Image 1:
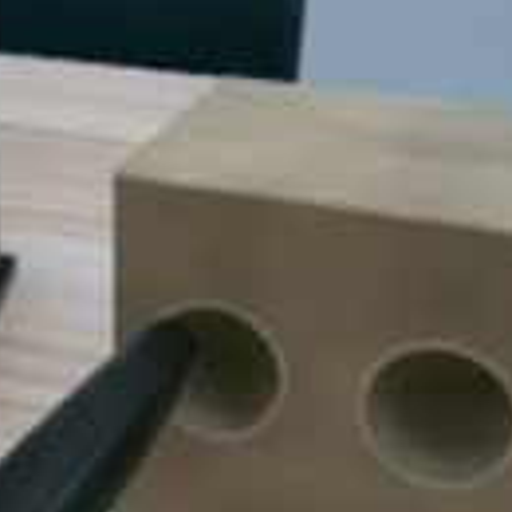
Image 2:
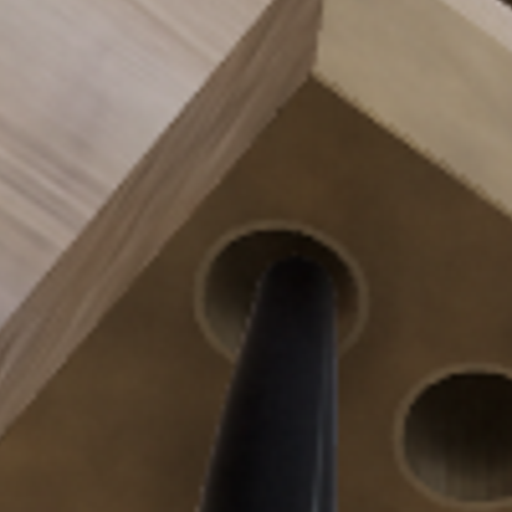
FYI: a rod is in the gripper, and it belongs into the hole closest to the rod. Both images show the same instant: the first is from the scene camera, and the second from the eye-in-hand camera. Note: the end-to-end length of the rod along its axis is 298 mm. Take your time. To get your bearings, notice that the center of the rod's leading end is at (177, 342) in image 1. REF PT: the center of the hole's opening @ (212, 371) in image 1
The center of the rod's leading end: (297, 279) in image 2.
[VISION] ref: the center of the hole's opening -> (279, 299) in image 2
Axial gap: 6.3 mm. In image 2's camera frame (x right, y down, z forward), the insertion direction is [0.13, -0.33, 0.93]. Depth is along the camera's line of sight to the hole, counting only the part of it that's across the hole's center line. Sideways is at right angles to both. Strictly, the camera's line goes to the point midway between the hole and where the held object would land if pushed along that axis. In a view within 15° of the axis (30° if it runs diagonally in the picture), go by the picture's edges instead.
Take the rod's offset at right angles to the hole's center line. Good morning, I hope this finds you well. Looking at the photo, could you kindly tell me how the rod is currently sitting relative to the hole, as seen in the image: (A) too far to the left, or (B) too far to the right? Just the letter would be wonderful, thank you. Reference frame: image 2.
B
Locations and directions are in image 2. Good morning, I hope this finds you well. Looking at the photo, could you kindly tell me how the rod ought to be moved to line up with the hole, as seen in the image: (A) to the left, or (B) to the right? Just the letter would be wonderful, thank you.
A
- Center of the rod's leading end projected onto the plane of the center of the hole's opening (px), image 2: (302, 244)
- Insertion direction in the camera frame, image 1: [0.42, -0.43, 0.80]
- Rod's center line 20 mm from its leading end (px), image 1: (104, 432)
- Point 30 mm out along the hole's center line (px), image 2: (249, 497)
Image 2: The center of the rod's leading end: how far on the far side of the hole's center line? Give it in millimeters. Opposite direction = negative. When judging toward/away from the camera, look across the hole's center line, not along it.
-7
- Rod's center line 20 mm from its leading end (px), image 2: (280, 407)
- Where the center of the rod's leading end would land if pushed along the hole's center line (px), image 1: (197, 317)
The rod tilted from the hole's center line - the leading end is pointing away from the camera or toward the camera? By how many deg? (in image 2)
0°
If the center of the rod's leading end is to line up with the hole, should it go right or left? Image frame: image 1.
Right
